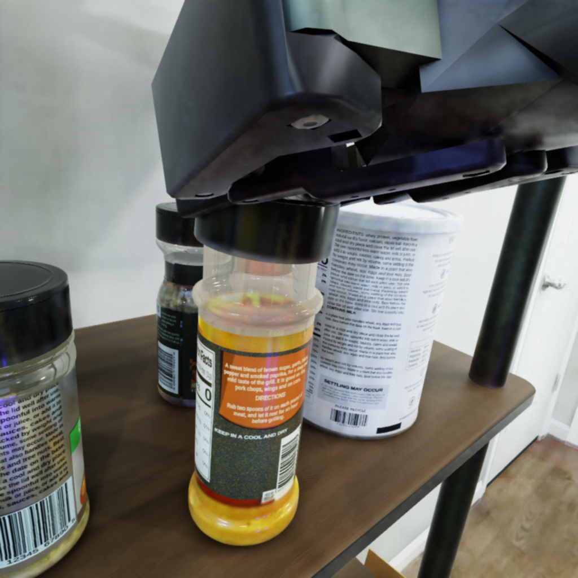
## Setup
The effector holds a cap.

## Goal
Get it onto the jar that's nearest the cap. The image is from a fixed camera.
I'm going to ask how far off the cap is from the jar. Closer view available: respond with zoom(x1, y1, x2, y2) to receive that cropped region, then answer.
zoom(160, 140, 390, 370)
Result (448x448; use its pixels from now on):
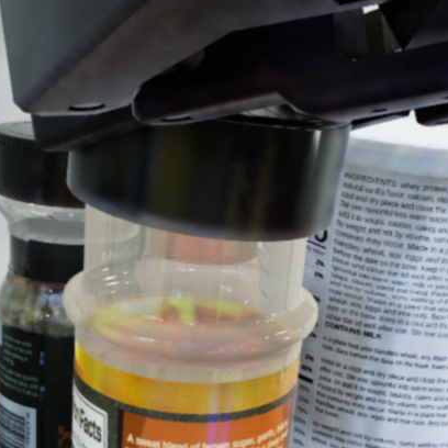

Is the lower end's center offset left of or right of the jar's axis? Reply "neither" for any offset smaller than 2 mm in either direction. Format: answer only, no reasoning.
neither

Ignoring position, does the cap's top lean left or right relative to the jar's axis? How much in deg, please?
Right, 4°

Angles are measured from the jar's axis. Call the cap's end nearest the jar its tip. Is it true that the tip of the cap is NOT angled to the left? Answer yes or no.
no

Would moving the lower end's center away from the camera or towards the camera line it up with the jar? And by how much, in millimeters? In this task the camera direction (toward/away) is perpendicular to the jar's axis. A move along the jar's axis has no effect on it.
0.0 mm

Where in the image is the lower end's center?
(201, 196)

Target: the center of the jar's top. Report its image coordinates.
(193, 284)

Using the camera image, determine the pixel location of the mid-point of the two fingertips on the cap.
(162, 100)

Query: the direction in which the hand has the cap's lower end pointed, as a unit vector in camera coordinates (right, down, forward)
[-0.16, 0.92, 0.36]

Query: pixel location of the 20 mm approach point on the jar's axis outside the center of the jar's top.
(199, 193)

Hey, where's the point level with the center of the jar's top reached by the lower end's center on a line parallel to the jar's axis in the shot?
(195, 284)

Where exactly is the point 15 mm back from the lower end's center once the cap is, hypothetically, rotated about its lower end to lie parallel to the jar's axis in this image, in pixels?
(207, 123)
